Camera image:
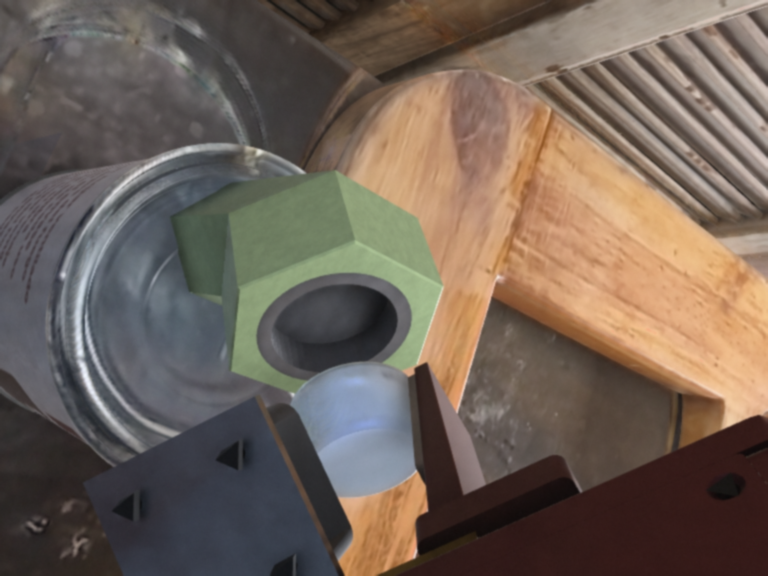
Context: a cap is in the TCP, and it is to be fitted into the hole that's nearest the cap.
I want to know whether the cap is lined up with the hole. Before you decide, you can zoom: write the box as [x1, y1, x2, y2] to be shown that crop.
[160, 210, 450, 500]
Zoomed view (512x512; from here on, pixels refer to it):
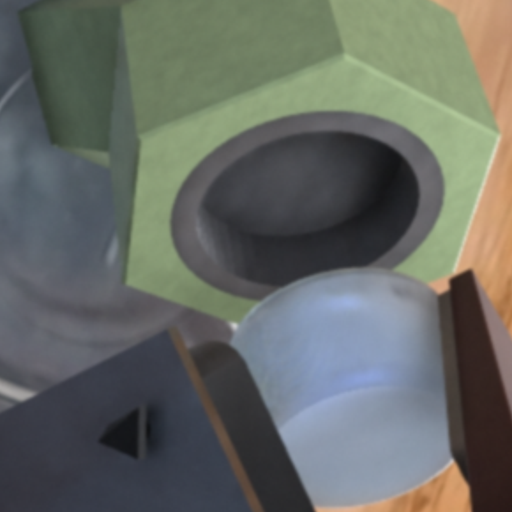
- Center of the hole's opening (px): x=309, y=212
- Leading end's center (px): x=340, y=343
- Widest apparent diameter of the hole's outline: 226 px
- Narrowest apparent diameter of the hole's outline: 150 px
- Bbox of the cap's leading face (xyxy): [227, 267, 449, 411]
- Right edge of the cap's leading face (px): x=449, y=316
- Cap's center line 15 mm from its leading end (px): x=361, y=433
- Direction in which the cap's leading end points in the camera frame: [-0.21, -0.68, 0.70]
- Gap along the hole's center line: 20 mm
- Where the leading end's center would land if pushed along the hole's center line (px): x=315, y=236
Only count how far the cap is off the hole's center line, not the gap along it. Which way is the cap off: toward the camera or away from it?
Away from the camera, 5 mm.
